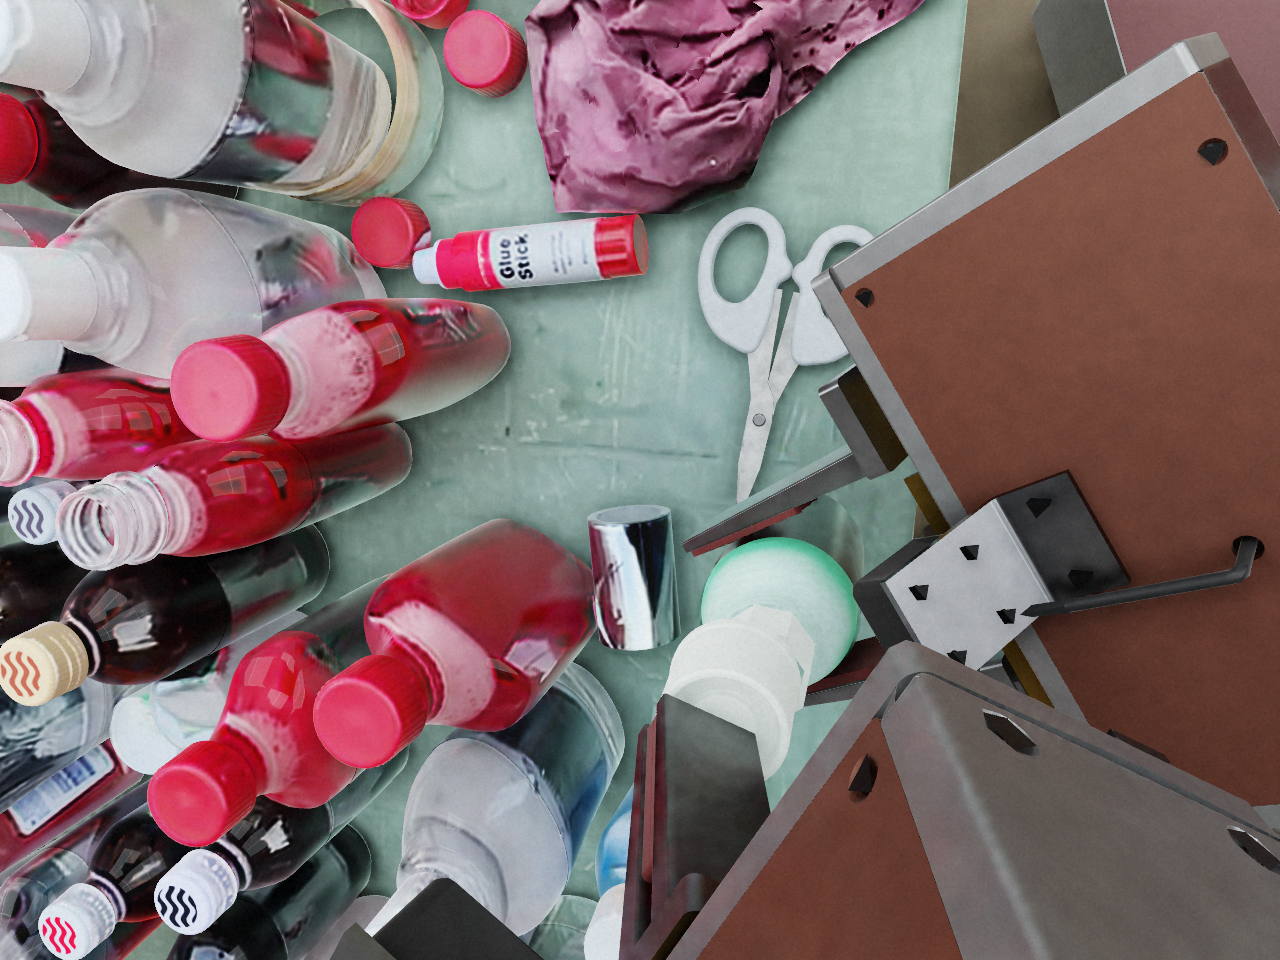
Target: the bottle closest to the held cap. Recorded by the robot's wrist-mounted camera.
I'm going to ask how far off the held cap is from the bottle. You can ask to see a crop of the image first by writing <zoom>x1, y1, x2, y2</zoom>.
<zoom>610, 580, 830, 800</zoom>
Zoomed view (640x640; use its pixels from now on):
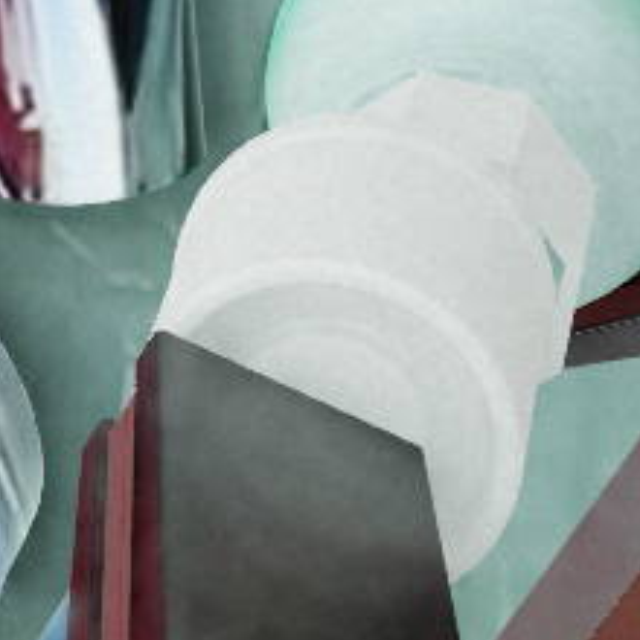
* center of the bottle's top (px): (429, 282)
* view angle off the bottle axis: 25°
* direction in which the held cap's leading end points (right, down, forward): [0.22, -0.26, 0.94]
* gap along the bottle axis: 3.5 mm
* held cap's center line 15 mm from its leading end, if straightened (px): (336, 358)
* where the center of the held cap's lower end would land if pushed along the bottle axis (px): (371, 263)
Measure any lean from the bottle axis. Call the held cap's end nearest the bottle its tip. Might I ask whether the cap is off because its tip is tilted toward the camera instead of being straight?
Yes
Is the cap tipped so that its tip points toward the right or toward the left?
Its tip points toward the left.
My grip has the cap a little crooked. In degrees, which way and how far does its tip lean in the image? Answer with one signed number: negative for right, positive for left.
3°
